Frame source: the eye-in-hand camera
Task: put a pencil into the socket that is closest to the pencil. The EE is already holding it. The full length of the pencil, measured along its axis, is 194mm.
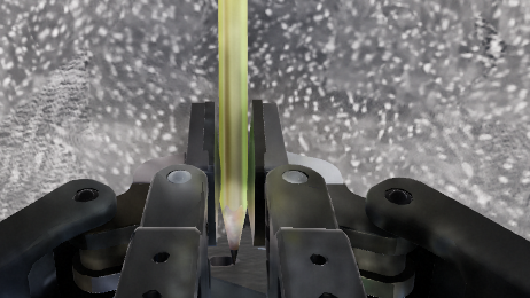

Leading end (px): (234, 264)
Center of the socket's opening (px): (221, 261)
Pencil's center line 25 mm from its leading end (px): (233, 176)
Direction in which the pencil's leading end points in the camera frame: [0.01, 1.00, 0.07]
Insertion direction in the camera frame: [0.07, 1.00, 0.06]
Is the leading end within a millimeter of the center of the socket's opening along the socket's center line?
Yes
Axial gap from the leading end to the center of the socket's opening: 0 mm
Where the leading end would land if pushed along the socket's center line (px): (234, 264)
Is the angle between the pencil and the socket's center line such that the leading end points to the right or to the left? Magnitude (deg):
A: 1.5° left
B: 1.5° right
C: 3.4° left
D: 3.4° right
C
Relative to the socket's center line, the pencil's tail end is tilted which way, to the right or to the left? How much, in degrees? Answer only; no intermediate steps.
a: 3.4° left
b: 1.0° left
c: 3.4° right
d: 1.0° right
c
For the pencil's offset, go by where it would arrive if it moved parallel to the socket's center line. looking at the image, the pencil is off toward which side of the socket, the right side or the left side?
the right side
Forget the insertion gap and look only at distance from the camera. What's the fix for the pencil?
Move it away from the camera.
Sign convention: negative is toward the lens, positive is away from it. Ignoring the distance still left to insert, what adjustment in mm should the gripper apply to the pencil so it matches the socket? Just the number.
3
